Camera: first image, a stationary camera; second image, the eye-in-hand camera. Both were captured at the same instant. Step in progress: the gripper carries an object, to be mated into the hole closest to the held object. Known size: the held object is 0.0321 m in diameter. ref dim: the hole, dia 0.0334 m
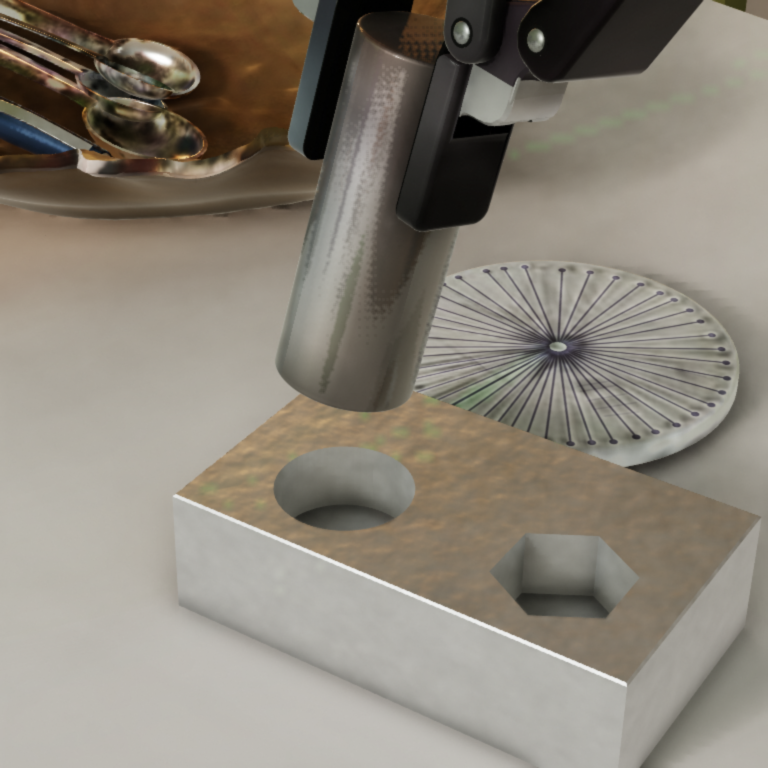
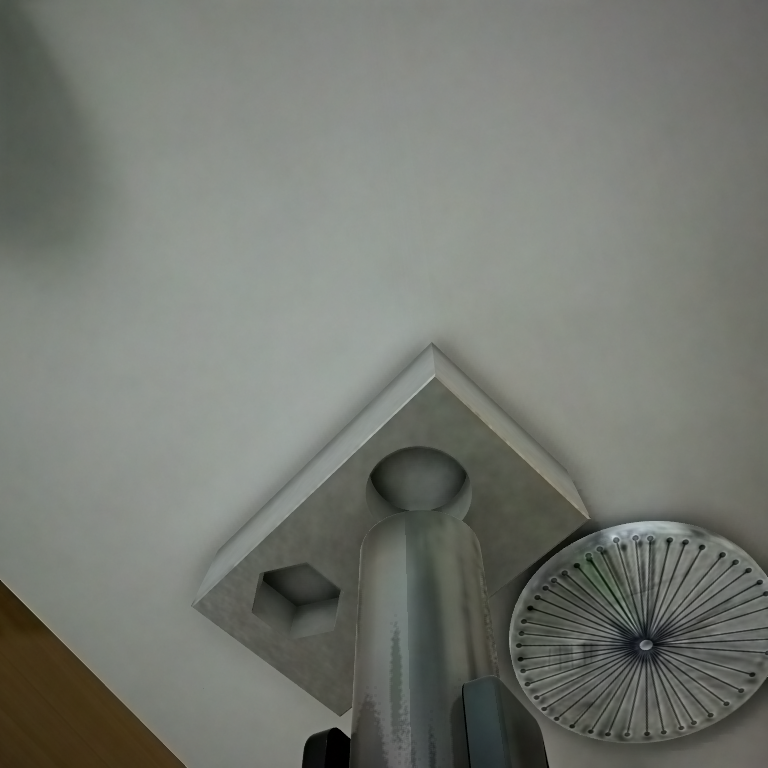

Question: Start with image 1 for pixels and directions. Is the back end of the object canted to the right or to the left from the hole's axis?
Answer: right

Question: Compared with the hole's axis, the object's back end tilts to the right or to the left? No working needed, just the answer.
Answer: right

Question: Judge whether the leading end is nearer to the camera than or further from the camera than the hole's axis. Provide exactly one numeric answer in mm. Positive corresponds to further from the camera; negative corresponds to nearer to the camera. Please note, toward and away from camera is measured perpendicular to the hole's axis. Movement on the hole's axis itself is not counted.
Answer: 0.0

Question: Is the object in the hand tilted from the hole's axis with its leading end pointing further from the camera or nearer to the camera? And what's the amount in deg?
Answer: nearer, 4°

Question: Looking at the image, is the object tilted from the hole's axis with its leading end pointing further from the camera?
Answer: no
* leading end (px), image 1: [343, 375]
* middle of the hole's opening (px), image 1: [344, 487]
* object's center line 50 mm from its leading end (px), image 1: [396, 176]
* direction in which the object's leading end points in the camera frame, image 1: [-0.24, 0.85, 0.47]
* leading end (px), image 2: [420, 551]
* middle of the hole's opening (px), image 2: [418, 494]
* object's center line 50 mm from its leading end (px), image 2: [429, 741]
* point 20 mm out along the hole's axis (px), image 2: [419, 529]
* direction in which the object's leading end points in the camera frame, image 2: [0.01, -0.55, 0.84]
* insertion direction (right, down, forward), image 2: [0.04, -0.34, 0.94]
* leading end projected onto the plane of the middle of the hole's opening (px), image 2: [418, 493]
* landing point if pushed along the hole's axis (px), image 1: [343, 487]
